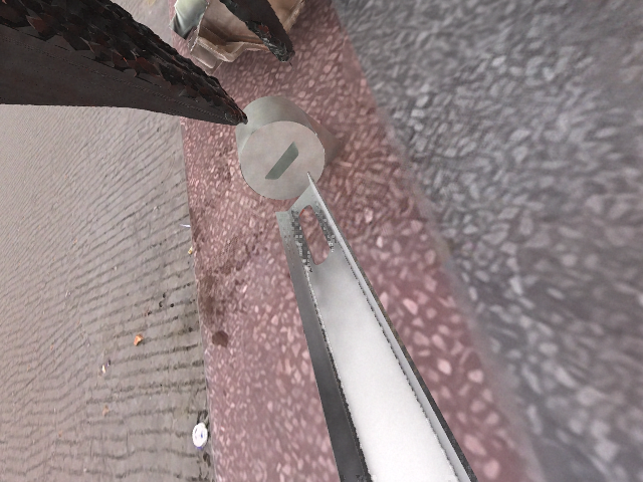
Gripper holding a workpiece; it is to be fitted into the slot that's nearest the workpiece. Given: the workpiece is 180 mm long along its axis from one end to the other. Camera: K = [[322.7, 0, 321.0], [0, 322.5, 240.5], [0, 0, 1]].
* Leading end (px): x=296, y=195
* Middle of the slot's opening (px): x=283, y=163
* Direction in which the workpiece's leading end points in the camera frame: [-0.23, -0.54, 0.81]
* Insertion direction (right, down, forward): [-0.25, -0.62, 0.74]
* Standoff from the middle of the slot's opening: 29.4 mm
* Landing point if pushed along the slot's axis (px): x=283, y=162

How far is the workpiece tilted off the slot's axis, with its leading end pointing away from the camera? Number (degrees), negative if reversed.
6.4
